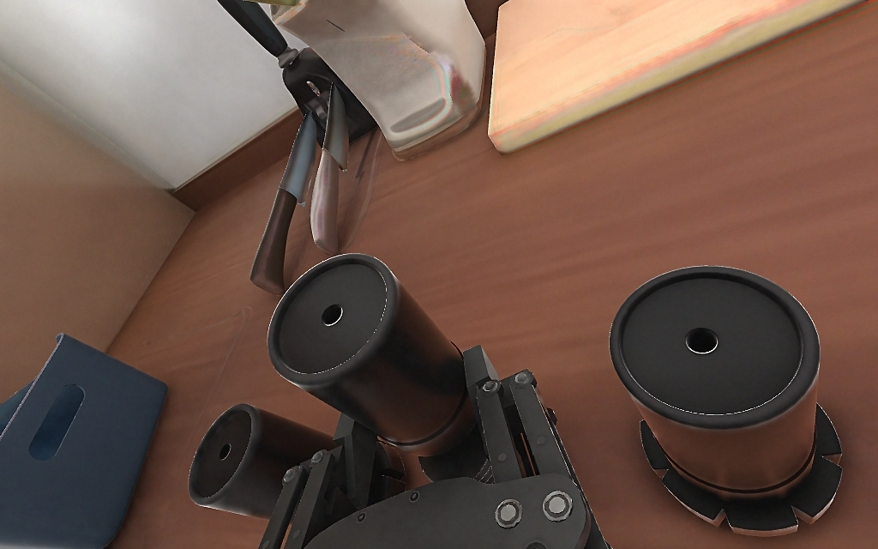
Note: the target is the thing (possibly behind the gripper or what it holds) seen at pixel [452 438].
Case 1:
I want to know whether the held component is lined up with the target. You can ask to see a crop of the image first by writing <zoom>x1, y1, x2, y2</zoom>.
<zoom>230, 189, 590, 549</zoom>
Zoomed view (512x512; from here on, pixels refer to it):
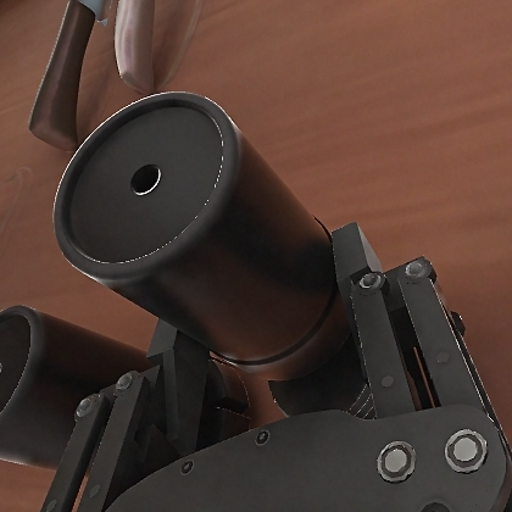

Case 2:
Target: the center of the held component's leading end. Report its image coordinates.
[286, 300]

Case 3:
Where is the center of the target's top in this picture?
[316, 354]

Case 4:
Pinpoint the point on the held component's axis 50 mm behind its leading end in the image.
[202, 228]

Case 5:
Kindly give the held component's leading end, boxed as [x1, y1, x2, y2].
[219, 230, 359, 381]

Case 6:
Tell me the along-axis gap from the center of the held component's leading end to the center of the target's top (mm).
10.7 mm

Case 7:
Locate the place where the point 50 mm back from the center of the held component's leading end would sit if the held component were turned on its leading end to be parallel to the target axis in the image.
[167, 226]

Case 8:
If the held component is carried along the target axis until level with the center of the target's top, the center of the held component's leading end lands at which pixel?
[306, 312]

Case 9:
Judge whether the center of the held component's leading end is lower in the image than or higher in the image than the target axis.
higher

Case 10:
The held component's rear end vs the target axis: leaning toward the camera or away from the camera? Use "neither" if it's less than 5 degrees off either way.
toward

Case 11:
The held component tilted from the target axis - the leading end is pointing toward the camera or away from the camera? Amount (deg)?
away, 11.8 degrees

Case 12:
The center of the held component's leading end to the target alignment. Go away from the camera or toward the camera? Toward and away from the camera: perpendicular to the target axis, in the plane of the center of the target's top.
toward
